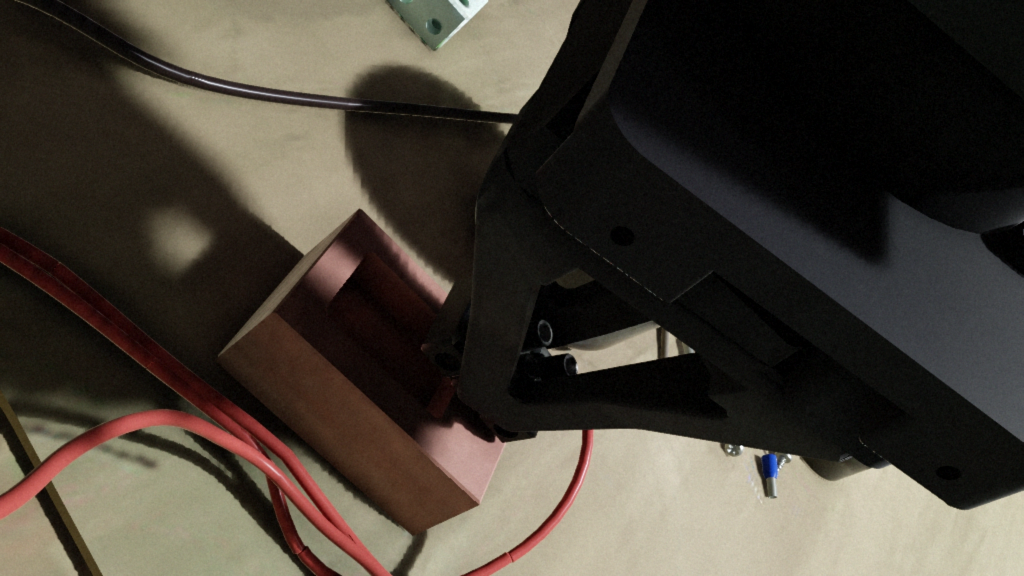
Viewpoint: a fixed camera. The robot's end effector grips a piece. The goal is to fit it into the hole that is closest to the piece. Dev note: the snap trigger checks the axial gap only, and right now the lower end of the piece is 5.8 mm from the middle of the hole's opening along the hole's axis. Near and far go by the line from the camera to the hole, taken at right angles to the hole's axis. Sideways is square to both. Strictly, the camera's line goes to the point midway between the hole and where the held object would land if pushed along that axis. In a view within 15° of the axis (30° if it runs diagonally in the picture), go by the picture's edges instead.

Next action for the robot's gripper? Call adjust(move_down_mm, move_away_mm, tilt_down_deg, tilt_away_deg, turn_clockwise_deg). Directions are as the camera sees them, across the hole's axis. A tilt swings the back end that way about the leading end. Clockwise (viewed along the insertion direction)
adjust(-13.8, -7.9, -14, 0, 6)
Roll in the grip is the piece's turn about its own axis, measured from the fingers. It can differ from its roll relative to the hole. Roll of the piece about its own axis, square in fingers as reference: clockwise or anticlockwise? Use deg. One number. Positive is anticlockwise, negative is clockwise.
-0.1
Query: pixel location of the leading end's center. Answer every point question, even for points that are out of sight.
(476, 363)
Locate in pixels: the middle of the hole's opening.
(404, 333)
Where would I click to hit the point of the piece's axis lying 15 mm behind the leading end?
(532, 350)
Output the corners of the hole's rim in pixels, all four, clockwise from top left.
(370, 249), (475, 352), (439, 421), (322, 311)
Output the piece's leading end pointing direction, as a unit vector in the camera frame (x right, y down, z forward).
[-0.79, 0.22, 0.58]
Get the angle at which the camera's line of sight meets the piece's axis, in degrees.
51.3 degrees
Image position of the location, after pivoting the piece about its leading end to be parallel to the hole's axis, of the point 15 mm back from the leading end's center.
(524, 334)
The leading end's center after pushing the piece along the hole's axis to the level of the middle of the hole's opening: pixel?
(459, 373)
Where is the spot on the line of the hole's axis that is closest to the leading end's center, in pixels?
(420, 321)
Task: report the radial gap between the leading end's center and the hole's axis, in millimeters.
15.9 mm
